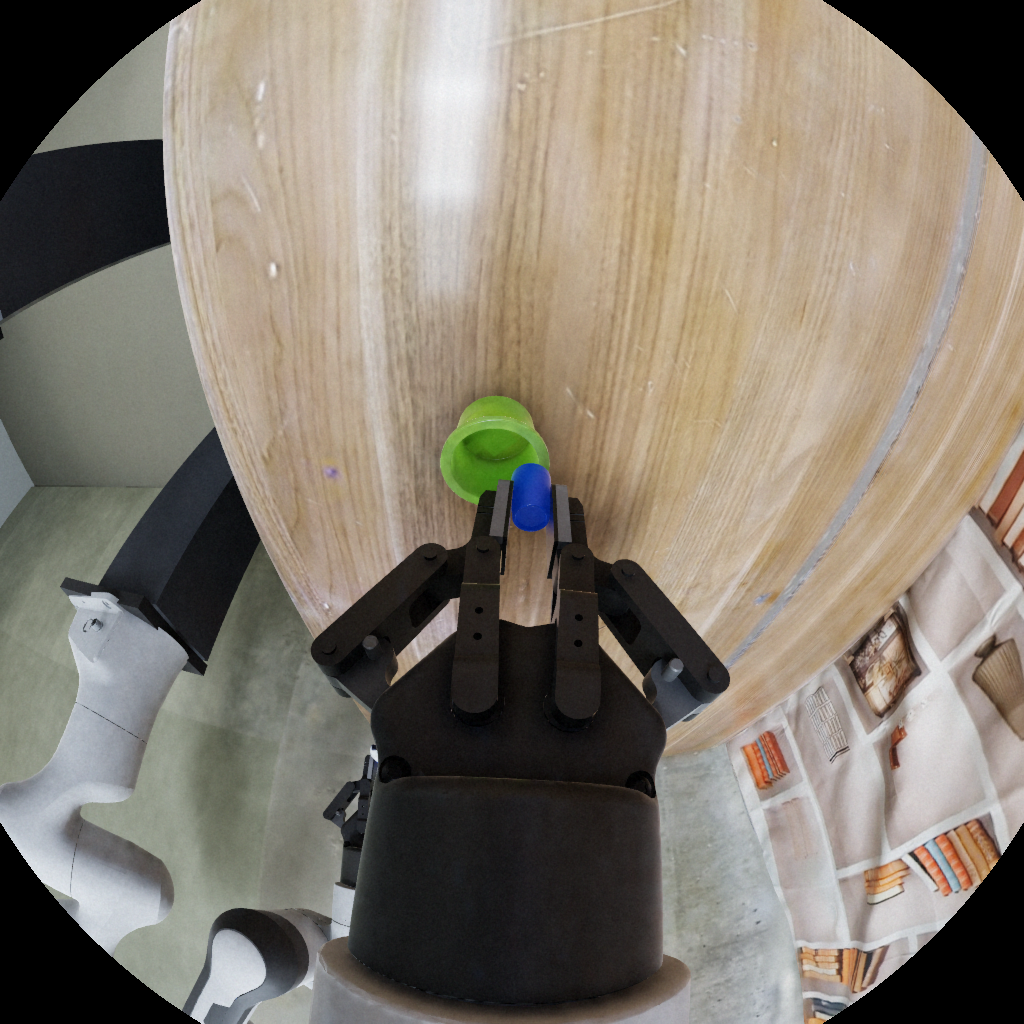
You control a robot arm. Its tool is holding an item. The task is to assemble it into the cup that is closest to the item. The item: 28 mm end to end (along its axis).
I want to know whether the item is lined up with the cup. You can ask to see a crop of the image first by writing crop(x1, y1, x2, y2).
crop(420, 360, 660, 600)
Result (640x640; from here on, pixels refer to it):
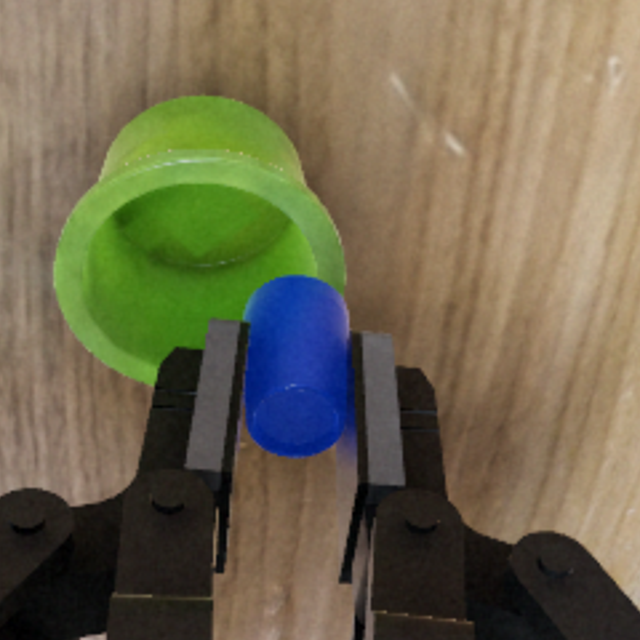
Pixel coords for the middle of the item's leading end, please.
[296, 316]
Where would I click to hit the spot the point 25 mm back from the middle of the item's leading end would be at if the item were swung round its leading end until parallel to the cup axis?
[304, 413]
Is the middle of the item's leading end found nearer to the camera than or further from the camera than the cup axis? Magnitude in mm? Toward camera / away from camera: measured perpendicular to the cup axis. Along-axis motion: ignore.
further, 5.1 mm
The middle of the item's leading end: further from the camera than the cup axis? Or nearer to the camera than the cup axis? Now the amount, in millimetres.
further, 5.1 mm
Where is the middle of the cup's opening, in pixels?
[199, 285]
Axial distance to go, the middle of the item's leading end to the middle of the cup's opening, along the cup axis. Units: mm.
3.4 mm
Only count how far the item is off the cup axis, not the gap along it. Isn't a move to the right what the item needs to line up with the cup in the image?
No
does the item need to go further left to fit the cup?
yes
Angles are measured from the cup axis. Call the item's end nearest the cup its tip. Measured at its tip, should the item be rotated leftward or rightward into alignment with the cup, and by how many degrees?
Leftward, 3.2°
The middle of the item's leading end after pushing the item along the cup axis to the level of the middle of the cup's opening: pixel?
[295, 305]
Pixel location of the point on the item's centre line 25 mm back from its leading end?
[295, 411]
